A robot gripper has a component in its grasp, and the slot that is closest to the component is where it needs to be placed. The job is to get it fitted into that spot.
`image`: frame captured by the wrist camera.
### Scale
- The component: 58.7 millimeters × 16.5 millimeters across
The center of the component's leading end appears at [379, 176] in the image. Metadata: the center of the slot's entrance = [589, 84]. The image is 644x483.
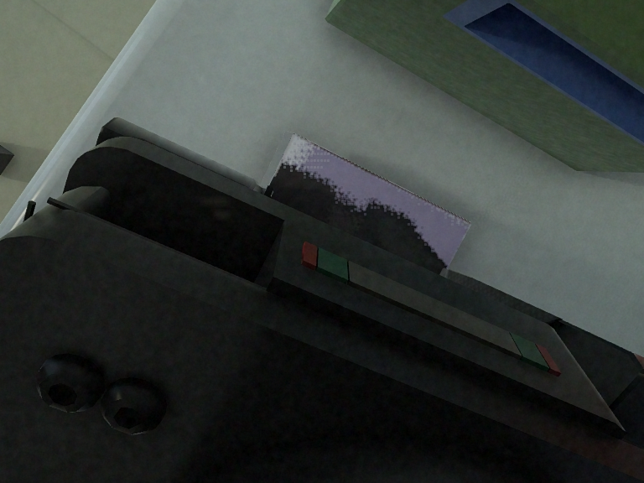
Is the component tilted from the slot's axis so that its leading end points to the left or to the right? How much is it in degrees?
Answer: 1° right
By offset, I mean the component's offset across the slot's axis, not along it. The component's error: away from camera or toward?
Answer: Away from the camera.
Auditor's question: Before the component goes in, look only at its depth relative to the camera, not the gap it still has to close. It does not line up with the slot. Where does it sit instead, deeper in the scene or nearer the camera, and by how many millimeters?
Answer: Deeper in the scene, 25.0 mm
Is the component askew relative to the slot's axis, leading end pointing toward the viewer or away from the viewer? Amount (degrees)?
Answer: 5° toward
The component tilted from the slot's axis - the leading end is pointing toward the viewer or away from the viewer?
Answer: toward
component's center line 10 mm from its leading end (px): [364, 207]
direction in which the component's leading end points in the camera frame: [0.44, -0.89, -0.14]
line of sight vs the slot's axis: 67°
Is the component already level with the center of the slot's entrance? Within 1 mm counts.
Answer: no
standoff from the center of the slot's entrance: 36.2 mm
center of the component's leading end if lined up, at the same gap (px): [518, 226]
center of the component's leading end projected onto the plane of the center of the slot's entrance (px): [434, 63]
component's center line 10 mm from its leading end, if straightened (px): [364, 207]
